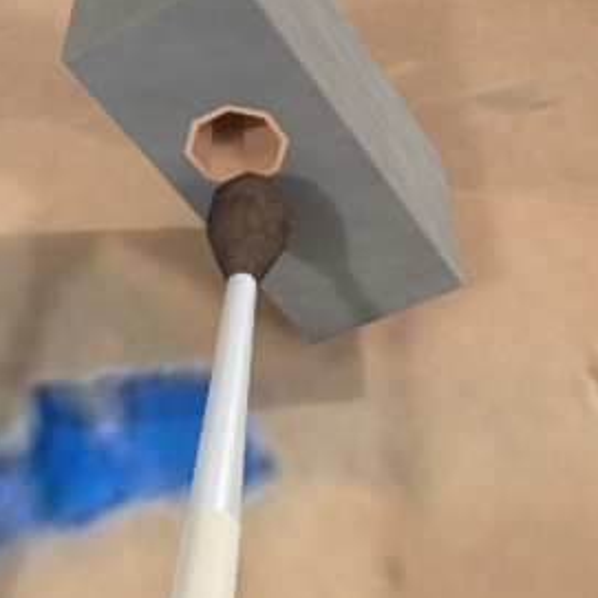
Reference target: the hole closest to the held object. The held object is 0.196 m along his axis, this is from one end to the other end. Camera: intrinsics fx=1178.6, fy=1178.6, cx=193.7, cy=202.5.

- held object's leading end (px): [253, 189]
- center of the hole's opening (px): [236, 146]
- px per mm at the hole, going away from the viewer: 5.2
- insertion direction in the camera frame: [0.04, -0.67, 0.74]
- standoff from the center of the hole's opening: 7.6 mm
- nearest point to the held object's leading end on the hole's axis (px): [235, 180]
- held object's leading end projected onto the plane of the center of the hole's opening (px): [253, 155]
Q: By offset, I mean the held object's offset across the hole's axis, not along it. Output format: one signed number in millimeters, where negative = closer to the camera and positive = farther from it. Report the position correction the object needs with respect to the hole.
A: -1.8
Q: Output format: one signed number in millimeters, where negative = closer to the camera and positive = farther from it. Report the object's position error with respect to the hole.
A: 1.8
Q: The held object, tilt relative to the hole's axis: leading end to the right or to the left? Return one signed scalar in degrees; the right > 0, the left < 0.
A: 4
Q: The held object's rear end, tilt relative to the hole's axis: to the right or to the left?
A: left
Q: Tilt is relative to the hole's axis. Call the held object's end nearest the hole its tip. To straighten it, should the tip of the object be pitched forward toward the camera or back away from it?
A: The tip should be pitched forward toward the camera.
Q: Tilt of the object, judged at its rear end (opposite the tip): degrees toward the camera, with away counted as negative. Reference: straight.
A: 3°
